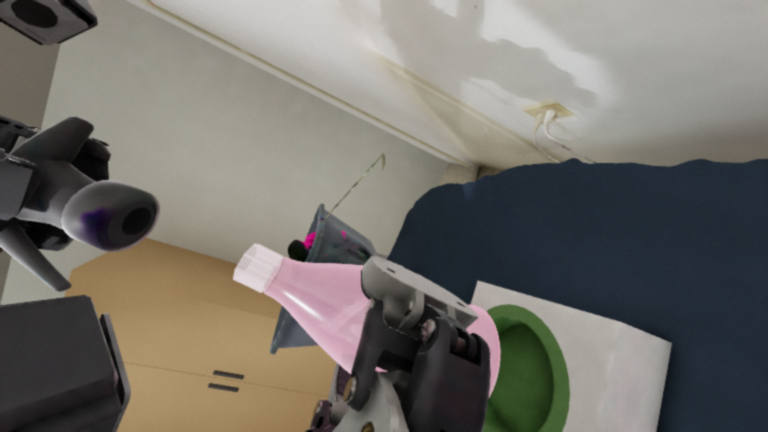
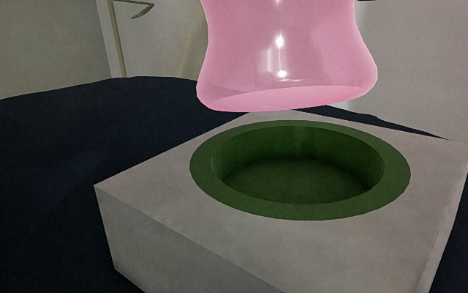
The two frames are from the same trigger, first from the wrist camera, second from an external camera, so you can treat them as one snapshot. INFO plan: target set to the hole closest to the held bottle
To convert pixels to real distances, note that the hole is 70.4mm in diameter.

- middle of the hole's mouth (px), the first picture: x=503, y=371
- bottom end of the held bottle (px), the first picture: x=467, y=360
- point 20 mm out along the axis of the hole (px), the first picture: x=479, y=365
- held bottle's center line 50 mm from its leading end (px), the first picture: x=400, y=330
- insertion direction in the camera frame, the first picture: [0.89, 0.37, 0.27]
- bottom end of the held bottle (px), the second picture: x=284, y=96
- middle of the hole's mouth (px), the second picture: x=294, y=156
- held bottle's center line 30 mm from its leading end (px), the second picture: x=278, y=16
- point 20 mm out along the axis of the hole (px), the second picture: x=295, y=111
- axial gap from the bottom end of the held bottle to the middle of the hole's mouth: 25.3 mm
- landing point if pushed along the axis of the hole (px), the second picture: x=283, y=153
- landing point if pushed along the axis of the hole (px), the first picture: x=497, y=368
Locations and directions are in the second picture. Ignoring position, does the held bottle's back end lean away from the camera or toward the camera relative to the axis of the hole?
away
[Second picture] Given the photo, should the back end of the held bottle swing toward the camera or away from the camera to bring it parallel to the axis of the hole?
toward
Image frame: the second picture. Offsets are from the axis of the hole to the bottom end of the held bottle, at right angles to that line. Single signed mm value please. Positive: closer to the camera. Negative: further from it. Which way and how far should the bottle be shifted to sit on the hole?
2.0
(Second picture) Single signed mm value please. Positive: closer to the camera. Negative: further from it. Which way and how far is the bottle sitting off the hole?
-2.0
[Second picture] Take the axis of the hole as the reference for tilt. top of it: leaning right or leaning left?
left
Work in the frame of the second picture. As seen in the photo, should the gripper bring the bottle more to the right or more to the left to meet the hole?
It should bring it more to the right.
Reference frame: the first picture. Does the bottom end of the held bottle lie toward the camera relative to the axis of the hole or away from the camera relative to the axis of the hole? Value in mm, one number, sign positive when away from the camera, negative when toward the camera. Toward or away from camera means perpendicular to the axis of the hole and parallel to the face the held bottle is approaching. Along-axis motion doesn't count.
+5.0
